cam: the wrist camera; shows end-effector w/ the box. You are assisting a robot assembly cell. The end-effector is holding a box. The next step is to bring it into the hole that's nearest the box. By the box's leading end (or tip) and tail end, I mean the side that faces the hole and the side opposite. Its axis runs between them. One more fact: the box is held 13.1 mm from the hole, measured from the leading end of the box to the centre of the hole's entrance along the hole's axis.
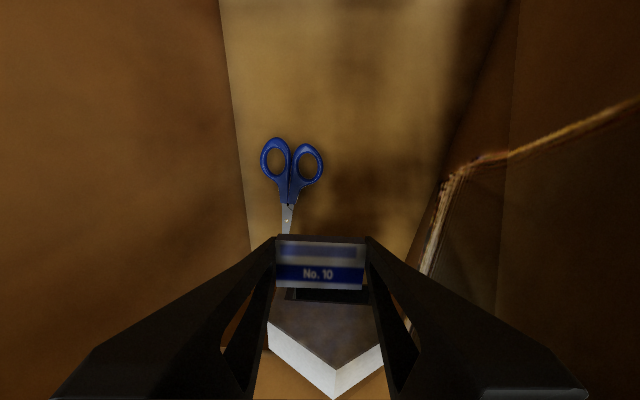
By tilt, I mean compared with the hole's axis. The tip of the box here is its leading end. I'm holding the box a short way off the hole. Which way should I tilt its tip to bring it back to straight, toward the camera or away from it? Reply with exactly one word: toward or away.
away

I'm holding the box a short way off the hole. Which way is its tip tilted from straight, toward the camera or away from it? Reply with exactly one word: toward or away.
toward

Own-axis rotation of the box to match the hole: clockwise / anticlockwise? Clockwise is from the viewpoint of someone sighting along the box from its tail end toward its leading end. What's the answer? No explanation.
clockwise

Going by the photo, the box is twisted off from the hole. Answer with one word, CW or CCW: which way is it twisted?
CCW

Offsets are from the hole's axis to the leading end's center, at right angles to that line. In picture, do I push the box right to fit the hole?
Yes

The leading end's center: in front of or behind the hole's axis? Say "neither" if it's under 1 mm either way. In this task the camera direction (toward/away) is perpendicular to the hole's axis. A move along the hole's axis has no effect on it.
in front

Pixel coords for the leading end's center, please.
(318, 282)

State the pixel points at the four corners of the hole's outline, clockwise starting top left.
(295, 281), (370, 286), (375, 304), (292, 299)

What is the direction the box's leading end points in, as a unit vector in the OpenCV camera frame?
[-0.05, 0.99, 0.11]

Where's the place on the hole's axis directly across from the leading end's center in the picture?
(334, 276)

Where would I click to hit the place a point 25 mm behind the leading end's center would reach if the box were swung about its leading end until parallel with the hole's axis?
(320, 247)

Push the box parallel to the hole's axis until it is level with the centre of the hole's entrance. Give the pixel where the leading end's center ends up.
(318, 299)
